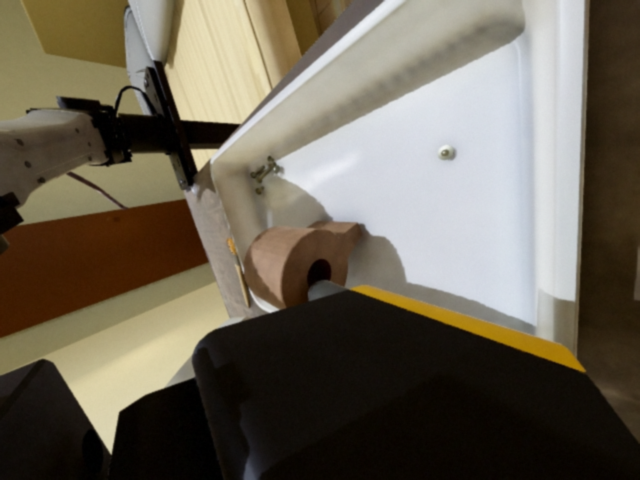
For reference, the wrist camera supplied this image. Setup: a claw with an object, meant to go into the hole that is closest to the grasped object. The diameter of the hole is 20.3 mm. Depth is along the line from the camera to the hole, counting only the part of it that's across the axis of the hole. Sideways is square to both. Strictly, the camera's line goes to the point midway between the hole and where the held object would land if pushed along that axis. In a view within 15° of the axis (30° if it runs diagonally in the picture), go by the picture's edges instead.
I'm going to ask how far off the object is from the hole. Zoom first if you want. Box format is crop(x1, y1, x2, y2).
crop(270, 220, 380, 330)
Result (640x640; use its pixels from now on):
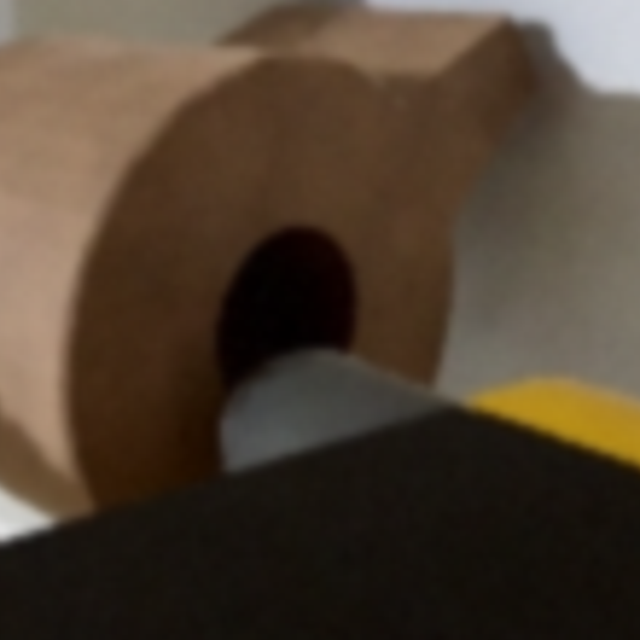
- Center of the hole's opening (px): [290, 324]
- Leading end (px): [271, 415]
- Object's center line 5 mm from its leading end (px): [298, 433]
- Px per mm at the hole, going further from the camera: 6.6
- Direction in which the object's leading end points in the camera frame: [-0.52, -0.12, 0.84]
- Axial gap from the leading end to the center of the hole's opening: 1.3 mm
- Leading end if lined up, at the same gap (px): [299, 326]
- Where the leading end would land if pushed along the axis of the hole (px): [263, 412]
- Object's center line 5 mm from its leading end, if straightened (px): [307, 429]
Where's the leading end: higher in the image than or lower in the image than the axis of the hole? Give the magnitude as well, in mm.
9.2 mm lower
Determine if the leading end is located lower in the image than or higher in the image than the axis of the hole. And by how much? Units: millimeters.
9.2 mm lower
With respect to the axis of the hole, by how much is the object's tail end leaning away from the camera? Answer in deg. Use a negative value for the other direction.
-12
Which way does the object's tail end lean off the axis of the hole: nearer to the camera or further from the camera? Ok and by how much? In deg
12° nearer
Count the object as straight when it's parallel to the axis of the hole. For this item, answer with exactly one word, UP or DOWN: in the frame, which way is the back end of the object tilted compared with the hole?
DOWN
